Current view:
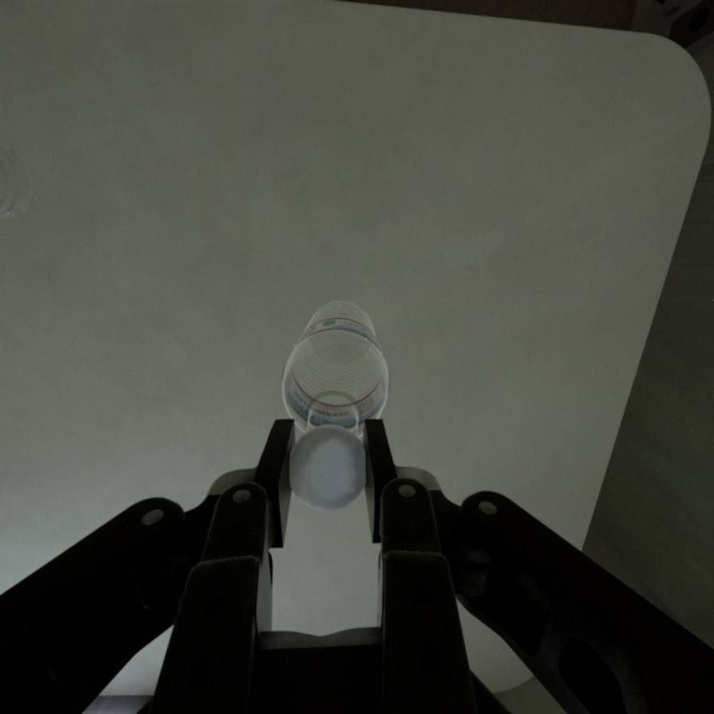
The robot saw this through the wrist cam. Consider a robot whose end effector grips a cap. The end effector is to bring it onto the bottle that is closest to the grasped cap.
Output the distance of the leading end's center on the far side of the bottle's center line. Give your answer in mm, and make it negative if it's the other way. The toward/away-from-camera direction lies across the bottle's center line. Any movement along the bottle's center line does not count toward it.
0
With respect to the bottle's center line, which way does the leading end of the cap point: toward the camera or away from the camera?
Away
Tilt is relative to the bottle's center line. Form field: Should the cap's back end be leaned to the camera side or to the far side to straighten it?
The back end should be leaned 27° to the far side.
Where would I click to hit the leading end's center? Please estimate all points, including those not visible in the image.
(328,463)
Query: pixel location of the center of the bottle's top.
(332,429)
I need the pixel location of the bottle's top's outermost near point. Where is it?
(334,405)
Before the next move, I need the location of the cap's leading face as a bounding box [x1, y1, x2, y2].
[290, 424, 367, 504]
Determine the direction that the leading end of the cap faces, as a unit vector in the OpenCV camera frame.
[-0.06, 0.16, 0.99]
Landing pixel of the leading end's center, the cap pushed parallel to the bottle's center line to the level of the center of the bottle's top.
(331,429)
